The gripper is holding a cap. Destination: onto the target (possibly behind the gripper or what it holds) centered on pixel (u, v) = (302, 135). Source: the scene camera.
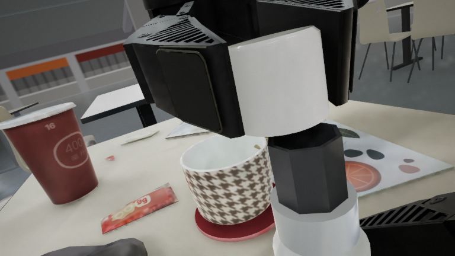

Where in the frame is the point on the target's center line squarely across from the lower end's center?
x=298, y=113
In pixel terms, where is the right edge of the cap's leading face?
x=328, y=108
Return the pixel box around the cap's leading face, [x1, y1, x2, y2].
[236, 101, 329, 136]
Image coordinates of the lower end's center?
x=280, y=117
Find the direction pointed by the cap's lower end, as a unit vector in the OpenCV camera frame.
[0.24, 0.91, 0.33]
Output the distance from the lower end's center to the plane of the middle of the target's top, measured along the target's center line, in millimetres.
7.8 mm
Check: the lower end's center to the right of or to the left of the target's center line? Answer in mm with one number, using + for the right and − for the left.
-5.9
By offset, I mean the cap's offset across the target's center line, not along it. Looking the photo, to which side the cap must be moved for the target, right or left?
Right
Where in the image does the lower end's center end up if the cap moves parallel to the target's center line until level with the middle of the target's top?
x=284, y=138
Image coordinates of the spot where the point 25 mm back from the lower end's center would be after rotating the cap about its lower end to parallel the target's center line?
x=267, y=39
